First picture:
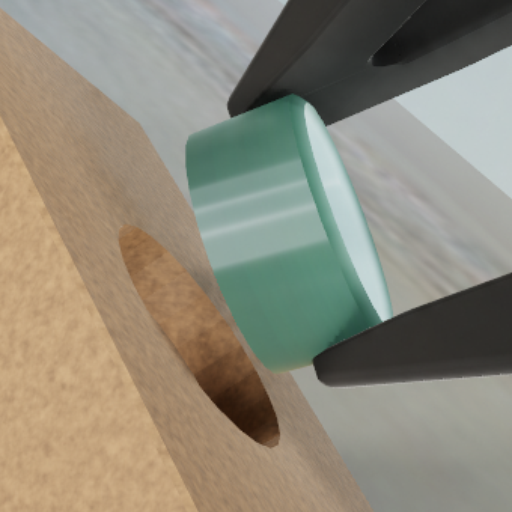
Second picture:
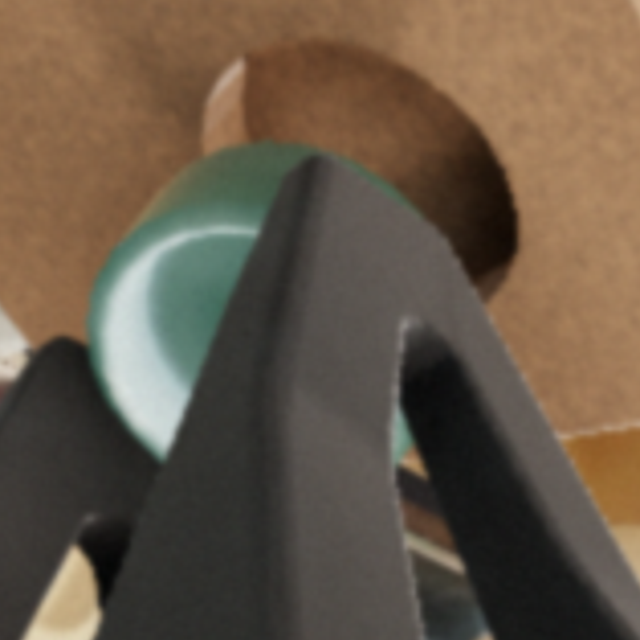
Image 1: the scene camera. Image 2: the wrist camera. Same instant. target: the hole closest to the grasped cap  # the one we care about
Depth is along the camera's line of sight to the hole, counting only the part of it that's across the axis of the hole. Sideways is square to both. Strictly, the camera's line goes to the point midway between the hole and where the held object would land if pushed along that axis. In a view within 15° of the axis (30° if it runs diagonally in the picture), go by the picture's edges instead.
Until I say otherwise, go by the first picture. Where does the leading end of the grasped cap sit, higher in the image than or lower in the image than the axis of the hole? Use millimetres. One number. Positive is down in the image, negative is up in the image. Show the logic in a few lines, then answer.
Leading end at (239, 251), hole at (200, 331)
Gap along the axis ≈ 8.9 mm
Pushed straight in, it lands at (172, 295)
Its miss has a component of 45.0 px up in the image
Scale that way ≈ 8.98 px/mm
Offset = 45.0 / 8.98 = 5.0 mm
=> -5.0
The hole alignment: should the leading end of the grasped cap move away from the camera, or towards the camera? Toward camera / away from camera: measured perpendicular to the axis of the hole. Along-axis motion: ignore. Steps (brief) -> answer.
The first picture: leading end at (239, 251), hole at (200, 331)
The second picture: leading end at (292, 294), hole at (354, 192)
Let g be the gap along the axis, d the offset away from the first picture's camera, and s the offset downward in the first picture
s ≈ -5.0 mm
In the first picture it looks 8.4 mm out along the axis: 0.97 g + 0.22 d = 8.4
In the second picture it looks 1.0 mm across the axis (right is positive): -1.0 d + 0.03 s = 1.0
Solving: g = 8.9 mm, d = -1.2 mm
=> away
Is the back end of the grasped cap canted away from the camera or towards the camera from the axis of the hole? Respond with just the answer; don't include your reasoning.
towards
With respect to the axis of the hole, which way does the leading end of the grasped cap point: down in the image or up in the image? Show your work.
Leading end at (239, 251)
10 mm back along its center line: (330, 220)
If it were straight, that would be at (318, 197)
The difference has a component of 25.6 px down in the image
At about 9.63 px/mm, that's 25.6 / 9.63 = 2.7 mm
Its back end leans asin(2.7 / 10) = 16° that way, so its leading end points up in the image
=> up
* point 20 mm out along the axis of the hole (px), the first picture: (357, 230)
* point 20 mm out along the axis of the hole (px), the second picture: (242, 339)
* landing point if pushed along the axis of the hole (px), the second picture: (339, 232)
